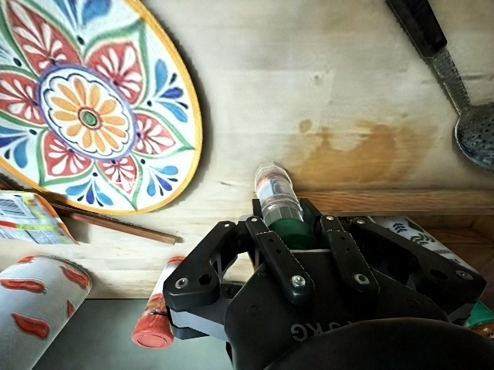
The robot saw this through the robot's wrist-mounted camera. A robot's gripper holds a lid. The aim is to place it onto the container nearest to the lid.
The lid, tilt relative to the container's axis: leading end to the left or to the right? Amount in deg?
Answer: 1° right
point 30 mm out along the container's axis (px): [294, 264]
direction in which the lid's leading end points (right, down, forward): [0.00, -0.50, 0.87]
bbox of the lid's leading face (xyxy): [262, 218, 312, 254]
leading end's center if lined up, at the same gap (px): [287, 239]
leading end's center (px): [286, 237]
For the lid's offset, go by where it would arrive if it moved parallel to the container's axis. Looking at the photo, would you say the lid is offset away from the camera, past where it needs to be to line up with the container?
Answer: No
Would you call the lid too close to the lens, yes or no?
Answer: Yes
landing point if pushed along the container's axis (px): [285, 230]
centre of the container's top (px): [285, 232]
